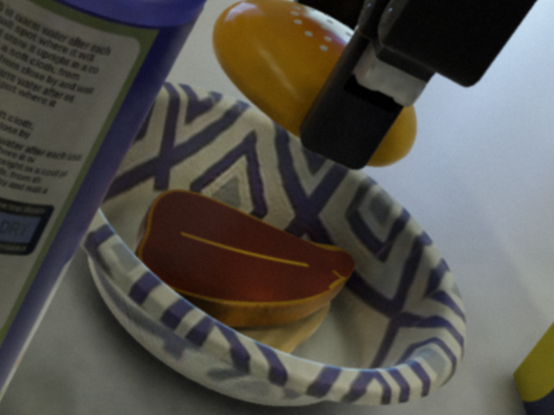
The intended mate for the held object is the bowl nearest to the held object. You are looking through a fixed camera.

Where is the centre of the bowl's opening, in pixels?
[274, 219]
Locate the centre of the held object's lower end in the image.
[308, 96]
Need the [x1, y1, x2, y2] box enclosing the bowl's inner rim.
[85, 94, 443, 368]
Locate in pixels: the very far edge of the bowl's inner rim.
[316, 147]
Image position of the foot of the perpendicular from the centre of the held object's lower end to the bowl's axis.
[330, 129]
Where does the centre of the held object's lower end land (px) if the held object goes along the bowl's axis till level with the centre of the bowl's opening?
[255, 185]
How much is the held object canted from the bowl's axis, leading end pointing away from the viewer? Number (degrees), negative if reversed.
-1
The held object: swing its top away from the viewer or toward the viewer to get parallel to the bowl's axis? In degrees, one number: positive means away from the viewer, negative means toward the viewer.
-1
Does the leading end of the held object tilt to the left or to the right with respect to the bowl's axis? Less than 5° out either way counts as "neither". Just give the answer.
neither
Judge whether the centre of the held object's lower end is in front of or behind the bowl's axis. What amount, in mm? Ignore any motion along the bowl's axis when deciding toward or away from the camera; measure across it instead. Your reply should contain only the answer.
13 mm behind
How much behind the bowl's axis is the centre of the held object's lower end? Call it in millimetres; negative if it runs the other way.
13
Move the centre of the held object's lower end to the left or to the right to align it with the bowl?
Right
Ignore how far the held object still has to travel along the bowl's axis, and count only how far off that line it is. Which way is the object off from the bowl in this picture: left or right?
left
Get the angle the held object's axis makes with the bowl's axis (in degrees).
2
